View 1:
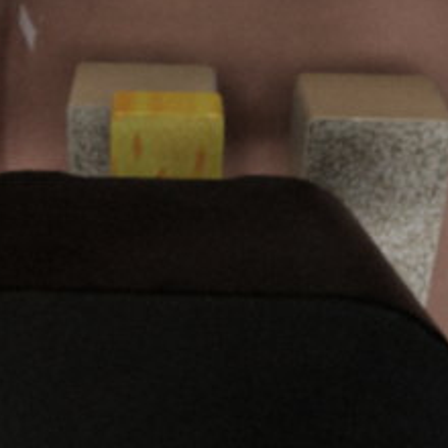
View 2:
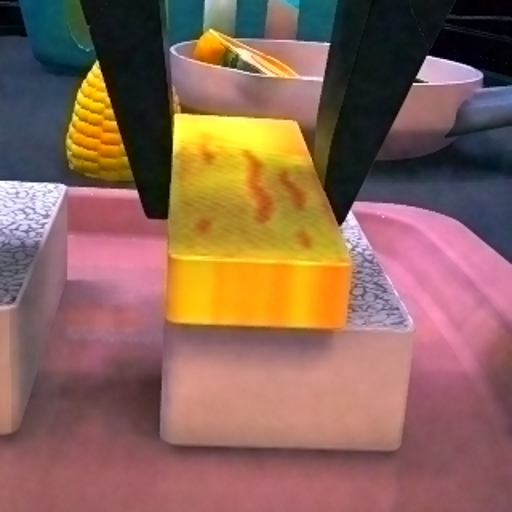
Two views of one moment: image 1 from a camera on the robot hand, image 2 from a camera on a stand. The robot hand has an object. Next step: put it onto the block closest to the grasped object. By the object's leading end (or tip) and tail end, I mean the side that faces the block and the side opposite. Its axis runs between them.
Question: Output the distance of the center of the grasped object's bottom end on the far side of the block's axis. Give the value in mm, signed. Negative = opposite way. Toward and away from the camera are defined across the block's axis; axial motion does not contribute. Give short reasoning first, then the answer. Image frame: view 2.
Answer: View 2: leading end at (242,231), block at (275,245)
View 1: leading end at (165,224), block at (140,222)
Let g be the gap along the axis, d the offset away from view 2's camera, and s the offset to the right in view 2
s ≈ -6.0 mm
In view 2 it looks 2.1 mm out along the axis: 0.95 g + 0.31 d + 0.01 s = 2.1
In view 1 it looks 0.2 mm out along the axis: 0.66 g + 0.75 d - 0.04 s = 0.2
Solving: g = 3.2 mm, d = -2.9 mm
Answer: -2.9
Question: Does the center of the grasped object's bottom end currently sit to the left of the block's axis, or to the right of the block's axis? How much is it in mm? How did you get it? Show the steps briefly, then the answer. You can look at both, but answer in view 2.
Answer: Leading end at (242,231), block at (275,245)
Gap along the axis ≈ 3.1 mm
Pushed straight on, it lands at (241,248)
Its miss has a component of 34.0 px left
Scale that way ≈ 5.68 px/mm
Offset = 34.0 / 5.68 = 6.0 mm
Answer: 6.0 mm left
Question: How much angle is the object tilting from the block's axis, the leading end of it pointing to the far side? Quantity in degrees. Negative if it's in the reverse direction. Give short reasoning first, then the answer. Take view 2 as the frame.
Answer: Leading end at (242,231)
10 mm back along its center line: (246,176)
If it were straight, that would be at (245,175)
The difference has a component of 0.9 px to the near side
At about 1.46 px/mm, that's 0.9 / 1.46 = 0.6 mm
Its tail end leans asin(0.6 / 10) = 3° that way, so its leading end points to the far side
Answer: 3
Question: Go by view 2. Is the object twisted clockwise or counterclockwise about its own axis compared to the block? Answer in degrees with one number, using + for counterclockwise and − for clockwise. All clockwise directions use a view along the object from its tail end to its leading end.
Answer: 1
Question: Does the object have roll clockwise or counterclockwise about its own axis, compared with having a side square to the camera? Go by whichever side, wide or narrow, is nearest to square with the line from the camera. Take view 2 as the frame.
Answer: Counterclockwise
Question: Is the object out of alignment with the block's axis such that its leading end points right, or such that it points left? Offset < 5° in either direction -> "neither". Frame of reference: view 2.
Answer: neither
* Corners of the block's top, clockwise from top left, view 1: (64,103), (222,108), (207,325), (70,321)
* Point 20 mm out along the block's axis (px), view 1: (137,283)
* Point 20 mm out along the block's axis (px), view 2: (283,135)
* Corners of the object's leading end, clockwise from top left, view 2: (170,162), (292,169), (349,333), (163,326)
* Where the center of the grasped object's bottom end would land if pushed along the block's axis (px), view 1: (165,215)
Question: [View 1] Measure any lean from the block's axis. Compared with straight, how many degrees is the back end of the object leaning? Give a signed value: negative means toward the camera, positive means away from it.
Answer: -3°
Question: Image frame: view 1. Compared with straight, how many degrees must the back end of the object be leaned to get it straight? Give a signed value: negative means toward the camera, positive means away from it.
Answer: +3°
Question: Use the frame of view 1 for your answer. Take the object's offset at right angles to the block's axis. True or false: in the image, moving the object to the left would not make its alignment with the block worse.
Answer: True
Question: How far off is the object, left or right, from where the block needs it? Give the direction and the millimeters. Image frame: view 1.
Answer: 6.2 mm right
